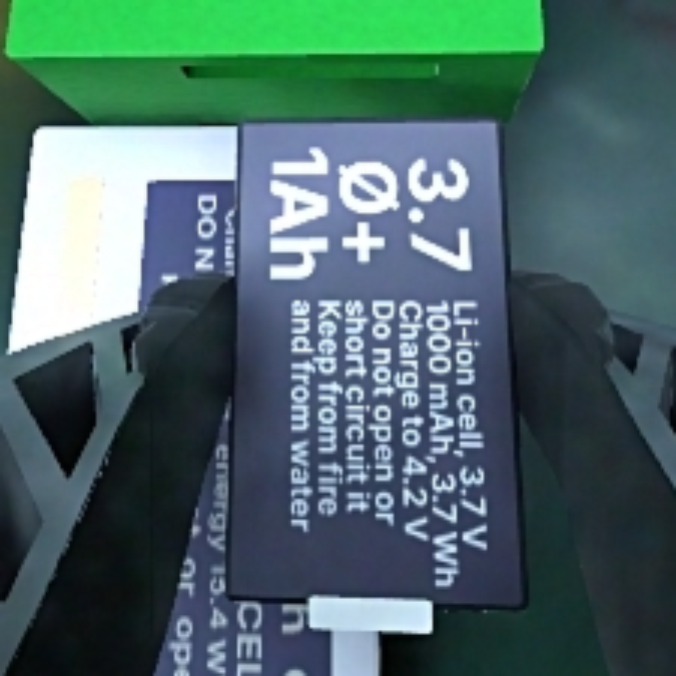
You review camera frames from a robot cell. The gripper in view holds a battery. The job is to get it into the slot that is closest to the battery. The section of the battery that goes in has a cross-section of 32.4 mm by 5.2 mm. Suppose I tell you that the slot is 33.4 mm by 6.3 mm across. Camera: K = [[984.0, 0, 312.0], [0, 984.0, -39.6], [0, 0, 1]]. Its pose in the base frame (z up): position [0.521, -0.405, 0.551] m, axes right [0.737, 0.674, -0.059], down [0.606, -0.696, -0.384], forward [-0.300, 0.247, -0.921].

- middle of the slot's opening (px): (309,71)
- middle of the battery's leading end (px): (368,119)
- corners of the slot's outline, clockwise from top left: (178,65), (438,63), (436,76), (188,79)
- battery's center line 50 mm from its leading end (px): (374,583)
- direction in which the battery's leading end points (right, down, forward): [0.00, -0.95, 0.31]
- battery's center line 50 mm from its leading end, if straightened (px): (373,592)
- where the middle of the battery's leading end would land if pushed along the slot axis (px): (368,61)

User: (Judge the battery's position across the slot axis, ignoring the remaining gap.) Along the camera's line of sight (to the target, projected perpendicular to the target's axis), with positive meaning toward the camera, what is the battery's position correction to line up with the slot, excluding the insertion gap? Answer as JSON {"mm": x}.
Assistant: {"mm": -4.7}

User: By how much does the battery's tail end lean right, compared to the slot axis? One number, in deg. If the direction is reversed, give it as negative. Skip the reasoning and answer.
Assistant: 0

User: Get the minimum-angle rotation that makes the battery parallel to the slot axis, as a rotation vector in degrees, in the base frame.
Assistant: [-3, -3, 0]

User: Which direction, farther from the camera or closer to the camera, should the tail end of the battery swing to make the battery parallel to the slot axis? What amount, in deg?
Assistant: closer, 4 degrees

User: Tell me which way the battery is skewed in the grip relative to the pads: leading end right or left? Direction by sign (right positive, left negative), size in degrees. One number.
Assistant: 0

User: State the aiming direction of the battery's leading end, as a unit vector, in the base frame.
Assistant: [-0.67, 0.74, 0.08]
